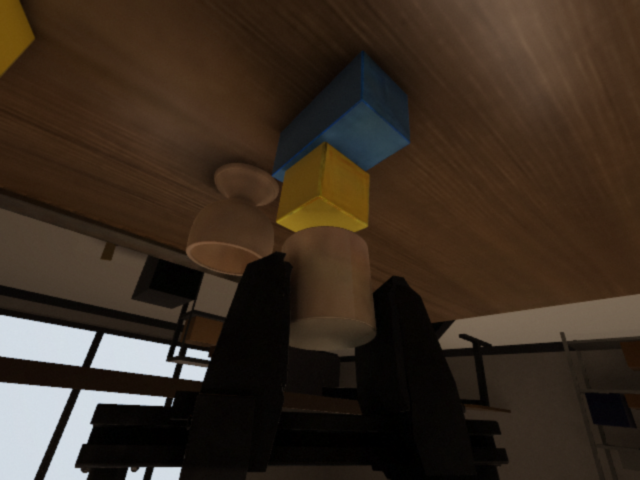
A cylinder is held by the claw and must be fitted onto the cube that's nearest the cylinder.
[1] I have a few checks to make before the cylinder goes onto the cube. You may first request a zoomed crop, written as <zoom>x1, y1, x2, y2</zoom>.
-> <zoom>140, 20, 510, 390</zoom>
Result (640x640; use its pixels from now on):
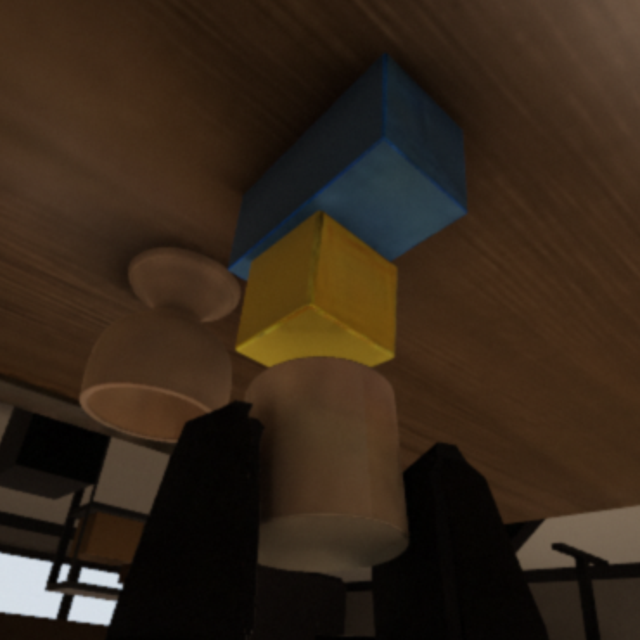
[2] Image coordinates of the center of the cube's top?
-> (313, 354)
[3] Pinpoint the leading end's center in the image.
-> (319, 400)
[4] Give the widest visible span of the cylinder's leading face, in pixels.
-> 148 px
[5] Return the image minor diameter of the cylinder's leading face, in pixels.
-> 81 px
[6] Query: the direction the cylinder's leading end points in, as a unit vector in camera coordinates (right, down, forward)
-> [0.00, -0.82, 0.58]
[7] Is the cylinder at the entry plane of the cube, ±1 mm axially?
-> no
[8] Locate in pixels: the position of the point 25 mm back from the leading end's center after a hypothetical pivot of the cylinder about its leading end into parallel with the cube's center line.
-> (308, 524)
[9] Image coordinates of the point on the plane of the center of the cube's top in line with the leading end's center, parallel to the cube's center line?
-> (327, 315)
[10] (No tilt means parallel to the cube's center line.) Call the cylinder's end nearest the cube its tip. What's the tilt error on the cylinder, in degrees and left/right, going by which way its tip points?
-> 5.0° left
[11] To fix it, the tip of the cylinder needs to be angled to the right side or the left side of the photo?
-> It needs to be angled to the right side.
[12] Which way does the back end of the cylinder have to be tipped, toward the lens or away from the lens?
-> Away from the lens
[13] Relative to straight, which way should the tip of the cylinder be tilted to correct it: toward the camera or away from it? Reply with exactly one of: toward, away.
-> toward
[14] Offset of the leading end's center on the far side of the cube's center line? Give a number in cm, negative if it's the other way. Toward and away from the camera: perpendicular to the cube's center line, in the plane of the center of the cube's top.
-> -1.72
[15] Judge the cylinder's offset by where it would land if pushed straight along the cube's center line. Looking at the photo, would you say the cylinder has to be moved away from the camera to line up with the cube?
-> Yes
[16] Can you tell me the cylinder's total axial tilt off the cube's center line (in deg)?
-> 8.8°
